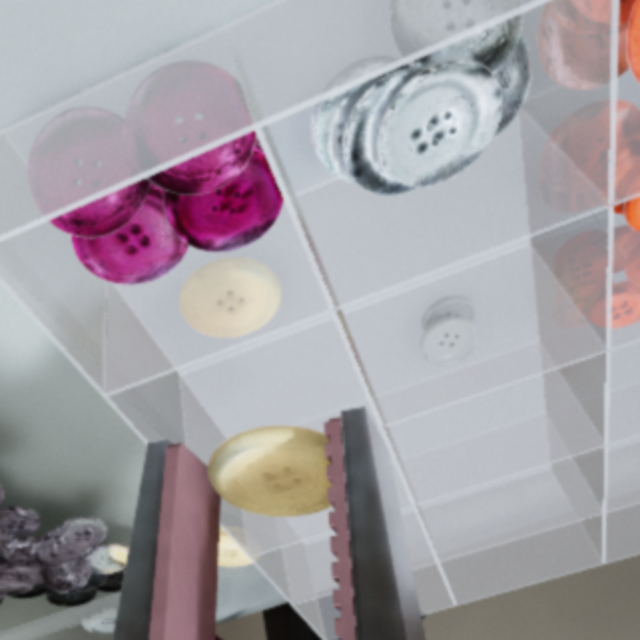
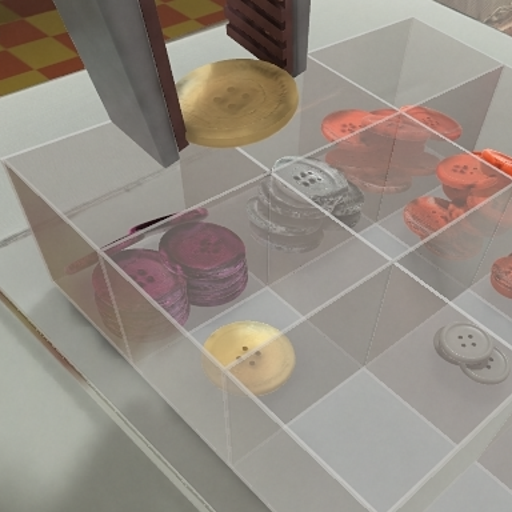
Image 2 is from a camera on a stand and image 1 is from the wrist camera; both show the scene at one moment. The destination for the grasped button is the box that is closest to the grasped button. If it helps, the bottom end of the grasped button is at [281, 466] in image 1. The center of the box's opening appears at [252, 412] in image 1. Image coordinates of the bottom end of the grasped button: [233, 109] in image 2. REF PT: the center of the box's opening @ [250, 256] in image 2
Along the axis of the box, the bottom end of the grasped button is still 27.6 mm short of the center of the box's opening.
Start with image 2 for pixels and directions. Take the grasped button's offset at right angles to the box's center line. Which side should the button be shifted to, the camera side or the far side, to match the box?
The camera side, 16.1 mm.
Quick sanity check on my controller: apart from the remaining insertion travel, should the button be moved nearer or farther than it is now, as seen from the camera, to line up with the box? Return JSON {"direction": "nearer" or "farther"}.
{"direction": "nearer"}
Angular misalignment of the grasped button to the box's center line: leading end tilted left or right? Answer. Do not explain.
right
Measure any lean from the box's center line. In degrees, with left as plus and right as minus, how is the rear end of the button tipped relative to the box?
+10°
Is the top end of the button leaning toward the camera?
Yes
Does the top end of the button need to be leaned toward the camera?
No
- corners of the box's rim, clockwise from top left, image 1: [107, 396], [331, 311], [379, 426], [191, 490]
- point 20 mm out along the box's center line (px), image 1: [265, 480]
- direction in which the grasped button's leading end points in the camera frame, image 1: [0.05, -0.71, 0.70]
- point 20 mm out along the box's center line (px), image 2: [250, 184]
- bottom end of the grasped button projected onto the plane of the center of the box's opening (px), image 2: [236, 215]
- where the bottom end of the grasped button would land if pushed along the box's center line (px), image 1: [260, 367]
